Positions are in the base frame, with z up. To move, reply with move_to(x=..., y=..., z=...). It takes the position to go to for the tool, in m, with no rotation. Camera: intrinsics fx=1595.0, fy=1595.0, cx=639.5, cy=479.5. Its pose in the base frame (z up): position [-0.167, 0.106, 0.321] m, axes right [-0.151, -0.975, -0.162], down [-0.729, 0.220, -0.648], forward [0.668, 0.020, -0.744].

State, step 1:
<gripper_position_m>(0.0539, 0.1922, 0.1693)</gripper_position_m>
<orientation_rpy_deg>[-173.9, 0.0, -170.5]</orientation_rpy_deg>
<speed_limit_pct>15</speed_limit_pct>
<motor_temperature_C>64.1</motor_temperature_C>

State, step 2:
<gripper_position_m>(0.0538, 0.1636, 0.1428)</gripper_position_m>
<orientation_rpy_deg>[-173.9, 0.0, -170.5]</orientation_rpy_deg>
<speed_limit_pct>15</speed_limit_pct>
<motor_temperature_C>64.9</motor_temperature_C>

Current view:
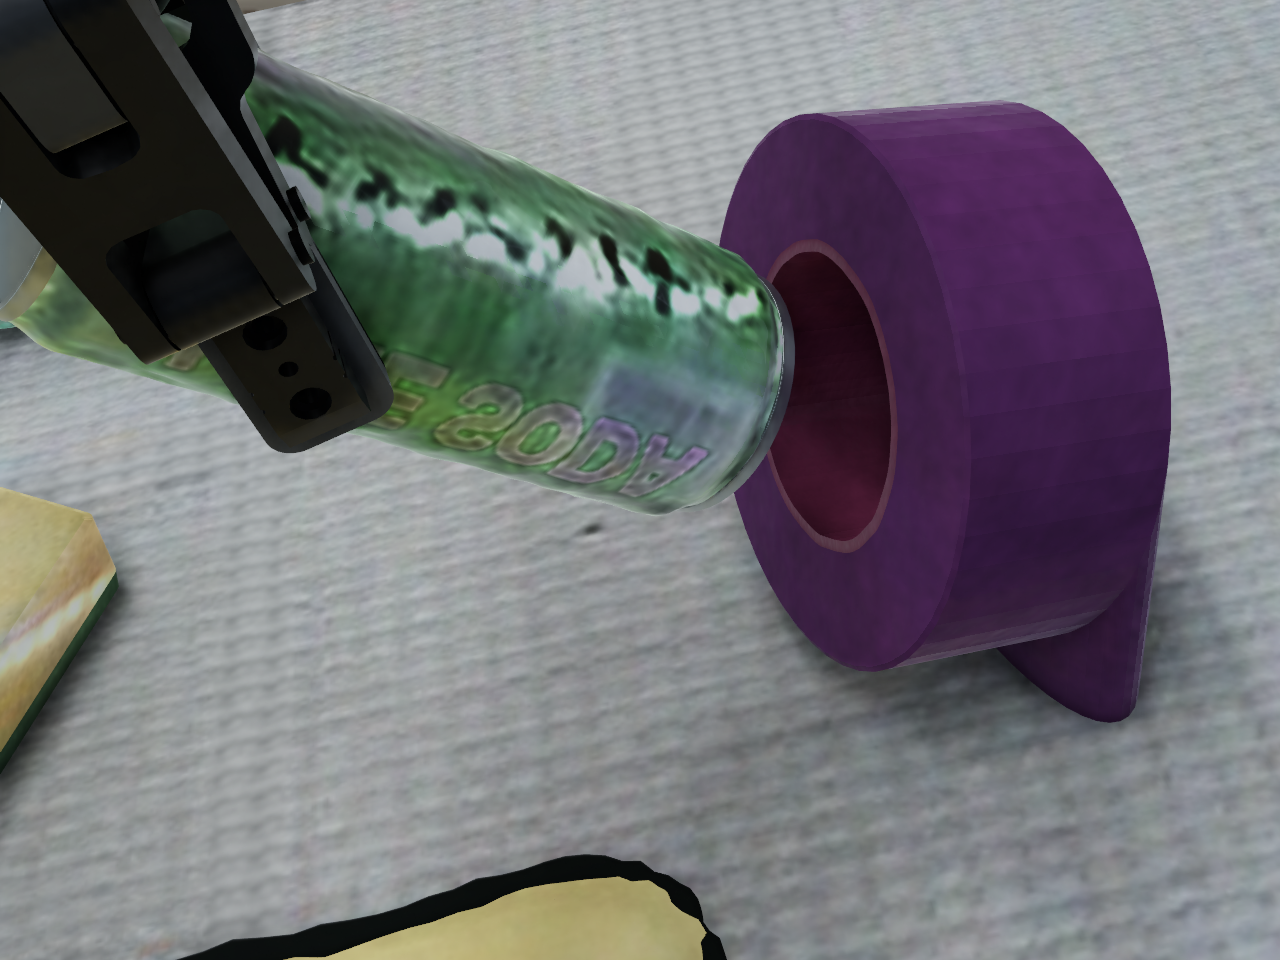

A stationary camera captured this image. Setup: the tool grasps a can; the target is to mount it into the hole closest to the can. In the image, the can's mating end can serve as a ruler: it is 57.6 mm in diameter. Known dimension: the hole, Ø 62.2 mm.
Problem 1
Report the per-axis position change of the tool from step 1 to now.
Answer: (-0.0001, -0.0286, -0.0265)
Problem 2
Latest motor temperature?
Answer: 64.9 C
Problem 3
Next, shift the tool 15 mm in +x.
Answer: move_to(x=0.0688, y=0.1636, z=0.1428)
